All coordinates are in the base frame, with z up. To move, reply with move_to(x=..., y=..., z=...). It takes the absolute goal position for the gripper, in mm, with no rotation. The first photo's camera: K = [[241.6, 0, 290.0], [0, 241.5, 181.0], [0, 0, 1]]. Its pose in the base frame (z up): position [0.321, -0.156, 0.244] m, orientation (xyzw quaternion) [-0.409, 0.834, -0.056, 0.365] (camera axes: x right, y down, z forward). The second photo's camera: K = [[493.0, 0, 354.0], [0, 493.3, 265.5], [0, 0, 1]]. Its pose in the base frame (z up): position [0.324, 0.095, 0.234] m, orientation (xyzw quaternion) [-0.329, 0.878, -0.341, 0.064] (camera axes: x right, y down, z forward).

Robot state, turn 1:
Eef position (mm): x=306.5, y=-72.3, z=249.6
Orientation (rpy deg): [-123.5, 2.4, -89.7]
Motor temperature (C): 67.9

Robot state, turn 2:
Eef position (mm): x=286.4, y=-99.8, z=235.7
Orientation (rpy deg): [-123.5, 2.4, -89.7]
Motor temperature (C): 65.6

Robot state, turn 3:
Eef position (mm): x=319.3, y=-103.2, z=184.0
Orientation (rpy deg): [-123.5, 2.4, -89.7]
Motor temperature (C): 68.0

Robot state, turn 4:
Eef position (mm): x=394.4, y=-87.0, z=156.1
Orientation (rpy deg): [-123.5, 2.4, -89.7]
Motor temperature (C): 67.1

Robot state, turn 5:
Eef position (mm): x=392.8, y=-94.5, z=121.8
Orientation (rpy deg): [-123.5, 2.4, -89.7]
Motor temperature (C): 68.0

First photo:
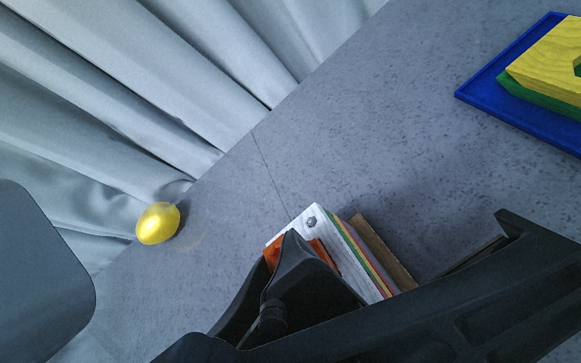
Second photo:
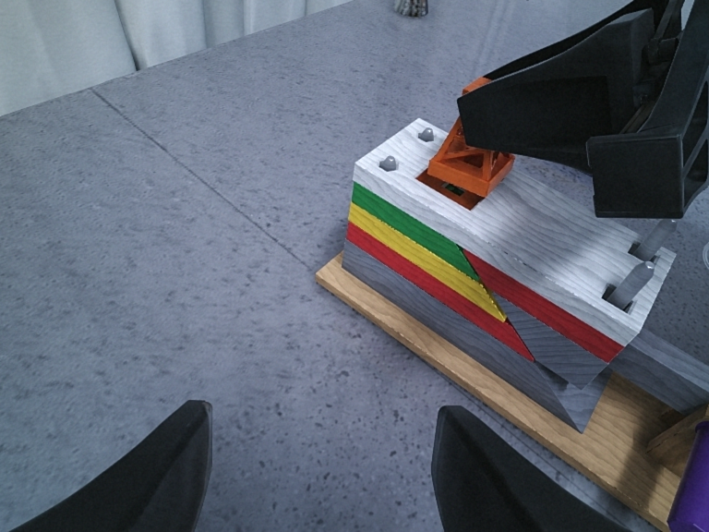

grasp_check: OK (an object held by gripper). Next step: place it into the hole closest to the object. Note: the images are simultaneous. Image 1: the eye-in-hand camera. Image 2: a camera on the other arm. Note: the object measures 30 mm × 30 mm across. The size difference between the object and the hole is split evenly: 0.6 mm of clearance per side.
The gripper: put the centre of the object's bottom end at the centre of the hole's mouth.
move_to(x=396.6, y=-93.2, z=117.2)

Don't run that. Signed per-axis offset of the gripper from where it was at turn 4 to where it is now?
x=-1.6, y=-7.5, z=-34.3

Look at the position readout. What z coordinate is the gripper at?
121.8
